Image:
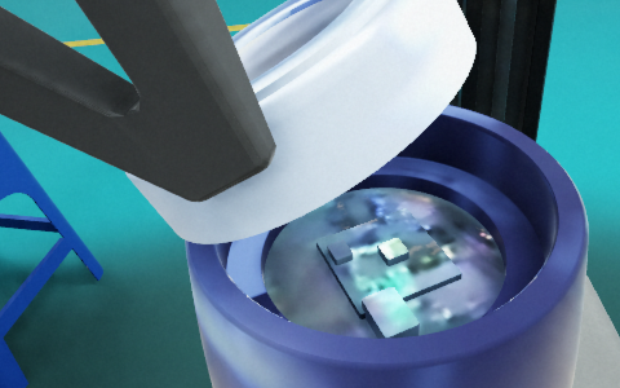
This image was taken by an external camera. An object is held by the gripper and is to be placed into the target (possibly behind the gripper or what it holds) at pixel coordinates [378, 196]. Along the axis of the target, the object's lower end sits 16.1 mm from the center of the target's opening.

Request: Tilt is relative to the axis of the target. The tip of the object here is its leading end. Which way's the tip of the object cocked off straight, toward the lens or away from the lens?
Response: Toward
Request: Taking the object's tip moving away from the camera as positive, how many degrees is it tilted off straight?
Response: -9°
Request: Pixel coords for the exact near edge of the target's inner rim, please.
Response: (398, 337)
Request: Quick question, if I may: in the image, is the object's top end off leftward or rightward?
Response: It is off 26° leftward.
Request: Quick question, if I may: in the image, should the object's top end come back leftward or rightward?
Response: It should come back 26° rightward.
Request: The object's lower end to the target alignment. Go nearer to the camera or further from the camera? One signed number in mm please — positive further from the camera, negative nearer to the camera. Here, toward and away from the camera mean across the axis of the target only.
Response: -3.0
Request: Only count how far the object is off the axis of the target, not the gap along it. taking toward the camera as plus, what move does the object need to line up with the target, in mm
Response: +3.0 mm
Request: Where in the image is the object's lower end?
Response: (313, 119)
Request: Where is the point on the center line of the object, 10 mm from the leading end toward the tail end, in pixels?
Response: (282, 72)
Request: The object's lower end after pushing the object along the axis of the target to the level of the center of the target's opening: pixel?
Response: (321, 190)
